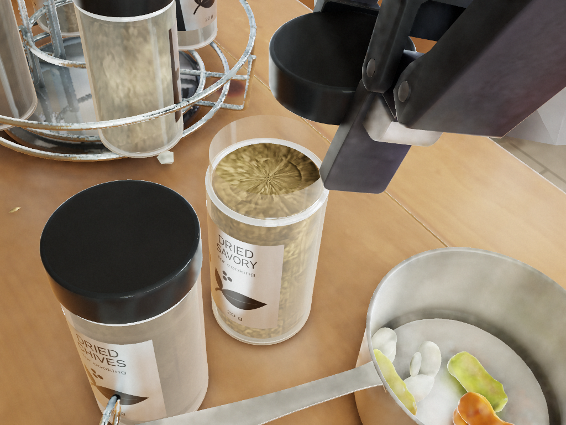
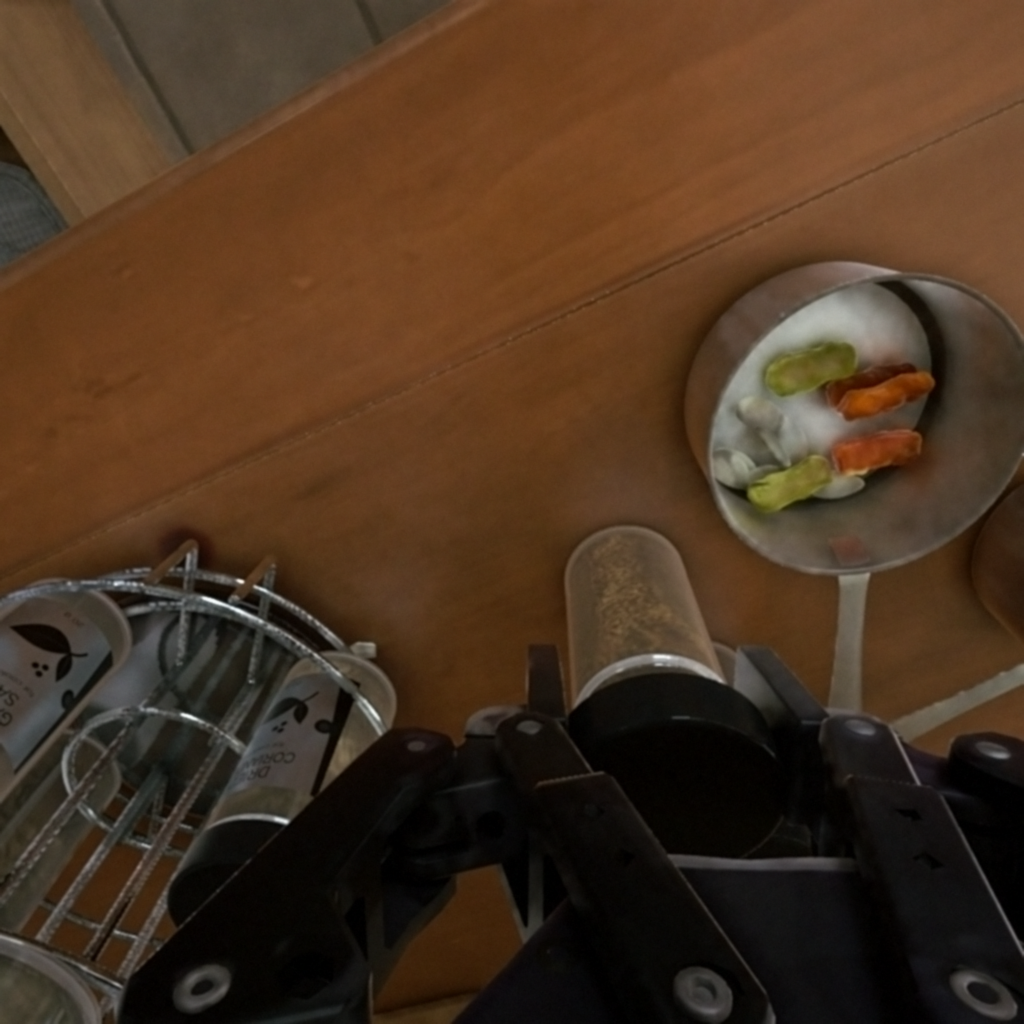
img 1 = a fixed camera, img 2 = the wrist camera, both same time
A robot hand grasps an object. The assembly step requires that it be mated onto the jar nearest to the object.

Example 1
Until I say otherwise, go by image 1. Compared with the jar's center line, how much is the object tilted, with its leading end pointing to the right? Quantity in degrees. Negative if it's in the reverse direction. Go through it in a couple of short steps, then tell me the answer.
Leading end at (339, 81)
10 mm back along its center line: (341, 53)
If it were straight, that would be at (343, 53)
The difference has a component of 1.5 px to the left
At about 3.29 px/mm, that's 1.5 / 3.29 = 0.5 mm
Its rear end leans asin(0.5 / 10) = 3° that way, so its leading end points to the right
=> 3

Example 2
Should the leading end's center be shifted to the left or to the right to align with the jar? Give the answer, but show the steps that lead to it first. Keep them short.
Leading end at (339, 81), jar at (267, 175)
Gap along the axis ≈ 33.3 mm
Pushed straight on, it lands at (327, 159)
Its miss has a component of 57.9 px to the right
Scale that way ≈ 2.85 px/mm
Offset = 57.9 / 2.85 = 20.3 mm
=> left

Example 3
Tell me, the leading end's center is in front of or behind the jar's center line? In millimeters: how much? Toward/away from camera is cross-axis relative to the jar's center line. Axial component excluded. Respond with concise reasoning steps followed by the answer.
Image 1: leading end at (339, 81), jar at (267, 175)
Image 2: leading end at (661, 754), jar at (654, 725)
Let g be the gap along the axis, d the offset away from image 1's camera, and s the offset to the right in image 1
s ≈ 20.3 mm
In image 1 it looks 30.9 mm out along the axis: 0.73 g + 0.69 d - 0.05 s = 30.9
In image 2 it looks 5.9 mm out along the axis: 0.68 g - 0.36 d - 0.64 s = 5.9
Solving: g = 33.5 mm, d = 10.8 mm
=> 10.8 mm behind
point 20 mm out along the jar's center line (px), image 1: (270, 130)
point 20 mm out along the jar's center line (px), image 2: (666, 784)
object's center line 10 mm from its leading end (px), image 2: (668, 793)
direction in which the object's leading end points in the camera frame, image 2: [0.04, -0.47, 0.88]
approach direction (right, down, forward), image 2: [0.04, -0.43, 0.90]
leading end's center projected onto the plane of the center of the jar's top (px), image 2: (640, 655)
